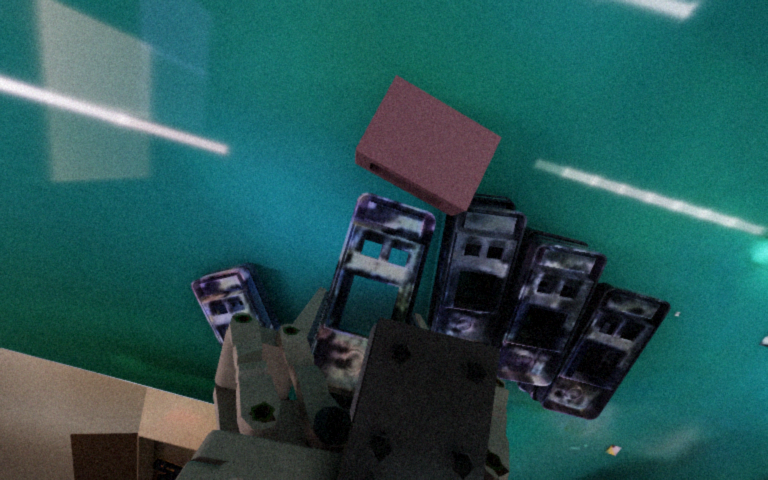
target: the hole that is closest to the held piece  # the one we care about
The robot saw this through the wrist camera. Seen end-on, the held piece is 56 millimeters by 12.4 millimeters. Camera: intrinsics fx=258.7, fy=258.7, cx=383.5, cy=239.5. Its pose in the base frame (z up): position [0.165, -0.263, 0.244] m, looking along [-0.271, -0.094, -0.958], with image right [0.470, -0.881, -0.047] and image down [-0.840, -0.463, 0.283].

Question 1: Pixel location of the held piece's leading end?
(398, 204)

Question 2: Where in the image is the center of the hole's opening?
(407, 186)

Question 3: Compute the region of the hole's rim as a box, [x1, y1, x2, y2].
[369, 162, 447, 208]

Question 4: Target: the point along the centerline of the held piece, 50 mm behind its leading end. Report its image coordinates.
(378, 273)

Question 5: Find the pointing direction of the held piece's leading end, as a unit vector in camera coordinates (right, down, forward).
[0.27, -0.95, 0.12]

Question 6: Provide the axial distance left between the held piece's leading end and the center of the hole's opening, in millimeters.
11.4 mm

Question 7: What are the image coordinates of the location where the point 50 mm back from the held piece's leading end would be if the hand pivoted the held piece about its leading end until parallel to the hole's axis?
(365, 268)

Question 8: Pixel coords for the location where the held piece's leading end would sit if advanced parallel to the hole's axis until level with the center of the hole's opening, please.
(405, 190)

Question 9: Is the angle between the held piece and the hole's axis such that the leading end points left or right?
Left

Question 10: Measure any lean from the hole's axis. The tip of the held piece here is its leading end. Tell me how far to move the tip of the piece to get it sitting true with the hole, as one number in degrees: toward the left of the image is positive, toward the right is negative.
-11°

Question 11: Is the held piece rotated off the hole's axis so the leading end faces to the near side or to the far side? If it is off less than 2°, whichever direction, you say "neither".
neither

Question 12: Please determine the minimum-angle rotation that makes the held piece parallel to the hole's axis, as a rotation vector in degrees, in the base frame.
[-4, -2, -10]

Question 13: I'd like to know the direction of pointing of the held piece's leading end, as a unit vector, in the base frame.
[0.90, 0.19, -0.40]

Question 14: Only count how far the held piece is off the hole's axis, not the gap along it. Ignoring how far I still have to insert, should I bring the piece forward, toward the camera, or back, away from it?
I should bring it forward.

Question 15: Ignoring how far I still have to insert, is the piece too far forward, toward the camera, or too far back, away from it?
It's too far back.

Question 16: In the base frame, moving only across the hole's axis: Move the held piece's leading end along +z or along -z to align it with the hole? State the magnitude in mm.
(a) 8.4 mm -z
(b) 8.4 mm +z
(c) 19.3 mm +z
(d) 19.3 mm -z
b

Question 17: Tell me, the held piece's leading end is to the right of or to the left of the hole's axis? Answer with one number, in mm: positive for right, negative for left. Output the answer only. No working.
-0.1
